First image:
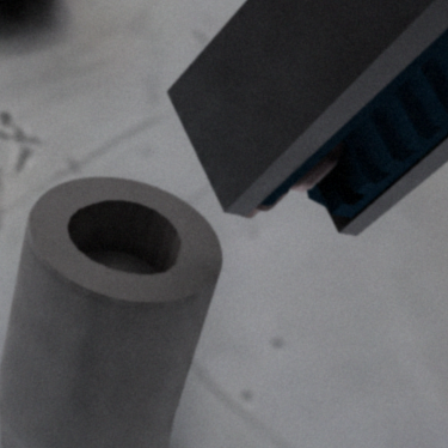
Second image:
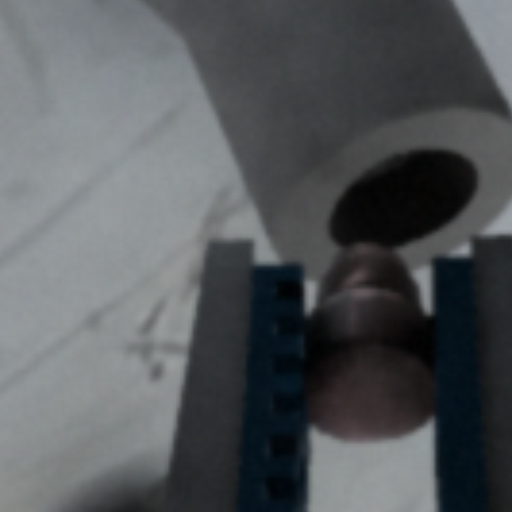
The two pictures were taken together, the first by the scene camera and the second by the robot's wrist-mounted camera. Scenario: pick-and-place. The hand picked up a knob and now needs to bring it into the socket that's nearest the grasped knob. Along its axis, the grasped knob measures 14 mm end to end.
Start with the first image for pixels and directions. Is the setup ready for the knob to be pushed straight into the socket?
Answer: No. Swing the knob's back end 26° to the left, pivoting on its leading end. Move the knob 11.0 mm to the left and 1.0 mm away from the viewer. Then push it straight in.
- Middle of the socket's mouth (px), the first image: x=126, y=236
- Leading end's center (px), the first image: x=233, y=194
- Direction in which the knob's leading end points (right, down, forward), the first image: [-0.64, 0.52, 0.56]
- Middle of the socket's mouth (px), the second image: x=403, y=201
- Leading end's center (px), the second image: x=367, y=275
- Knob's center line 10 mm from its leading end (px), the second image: x=366, y=359
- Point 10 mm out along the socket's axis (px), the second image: x=445, y=289
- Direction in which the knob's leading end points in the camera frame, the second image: [-0.01, -0.62, 0.78]
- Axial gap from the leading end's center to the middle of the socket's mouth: 11.1 mm
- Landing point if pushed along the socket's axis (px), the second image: x=320, y=173
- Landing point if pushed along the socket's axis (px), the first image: x=211, y=266

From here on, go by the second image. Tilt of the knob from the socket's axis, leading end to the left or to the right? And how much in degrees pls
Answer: Right, 16°

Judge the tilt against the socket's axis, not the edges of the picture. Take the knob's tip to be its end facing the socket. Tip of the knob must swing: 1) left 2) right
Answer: 1
